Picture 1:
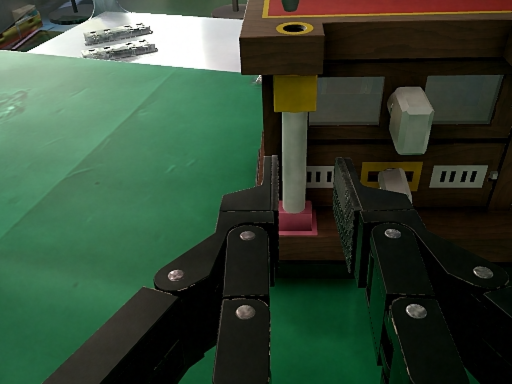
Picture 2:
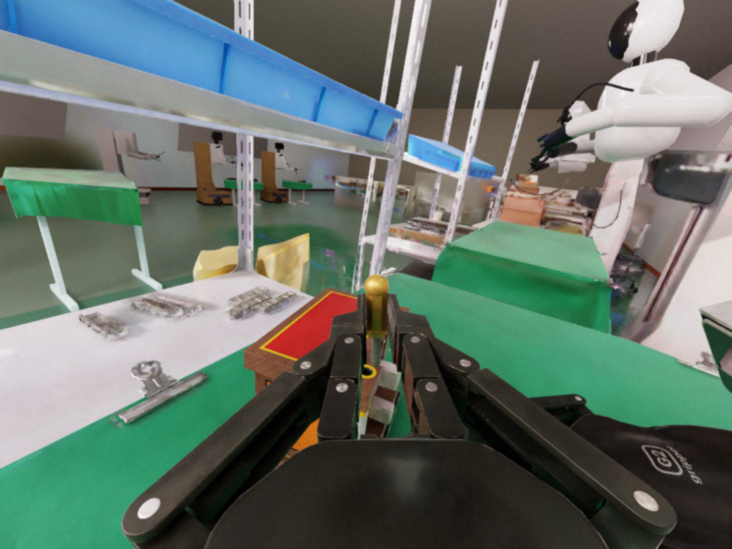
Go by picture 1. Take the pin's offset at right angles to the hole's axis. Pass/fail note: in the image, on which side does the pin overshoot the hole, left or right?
Left

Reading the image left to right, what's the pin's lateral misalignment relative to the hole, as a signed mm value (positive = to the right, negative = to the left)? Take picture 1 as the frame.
-1 mm

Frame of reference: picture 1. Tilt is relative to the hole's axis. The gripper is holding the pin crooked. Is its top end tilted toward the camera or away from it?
away

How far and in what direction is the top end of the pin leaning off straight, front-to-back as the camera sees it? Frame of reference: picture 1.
7° away from the camera

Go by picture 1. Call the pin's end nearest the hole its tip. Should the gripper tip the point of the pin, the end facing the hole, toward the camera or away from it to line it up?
Away from it

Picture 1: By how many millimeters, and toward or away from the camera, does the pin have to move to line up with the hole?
6 mm away from the camera.

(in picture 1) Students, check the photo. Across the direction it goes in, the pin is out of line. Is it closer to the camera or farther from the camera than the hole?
Closer

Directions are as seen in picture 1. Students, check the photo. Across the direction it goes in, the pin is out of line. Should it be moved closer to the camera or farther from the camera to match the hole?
Farther
